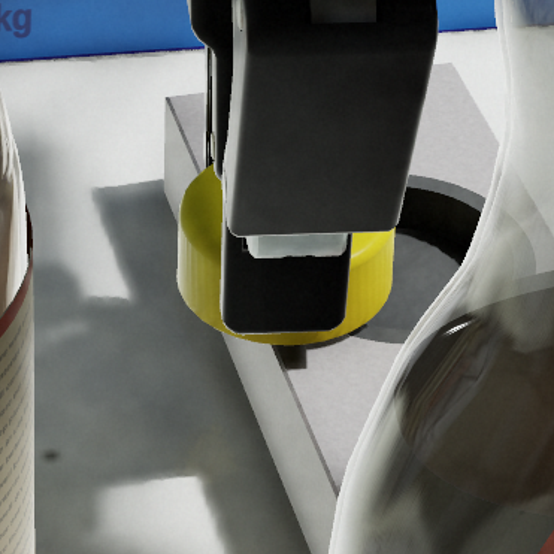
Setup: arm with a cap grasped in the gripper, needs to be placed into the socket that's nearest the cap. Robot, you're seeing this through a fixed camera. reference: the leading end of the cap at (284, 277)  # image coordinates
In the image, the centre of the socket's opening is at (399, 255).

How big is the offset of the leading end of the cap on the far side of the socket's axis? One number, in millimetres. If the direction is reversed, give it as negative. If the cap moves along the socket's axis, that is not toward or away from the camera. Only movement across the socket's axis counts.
-10.4
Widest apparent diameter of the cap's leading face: 215 px
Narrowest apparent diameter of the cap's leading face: 134 px
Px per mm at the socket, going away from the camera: 3.3
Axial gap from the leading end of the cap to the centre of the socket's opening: 1.0 mm
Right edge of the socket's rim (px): (514, 263)
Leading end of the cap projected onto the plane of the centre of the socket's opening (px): (284, 281)
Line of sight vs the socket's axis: 52°
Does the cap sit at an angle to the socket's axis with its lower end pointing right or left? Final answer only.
Right
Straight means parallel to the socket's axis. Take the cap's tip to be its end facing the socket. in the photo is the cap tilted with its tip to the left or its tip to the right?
right
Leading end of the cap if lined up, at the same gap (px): (400, 251)
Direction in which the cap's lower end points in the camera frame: [-0.05, 0.76, 0.64]
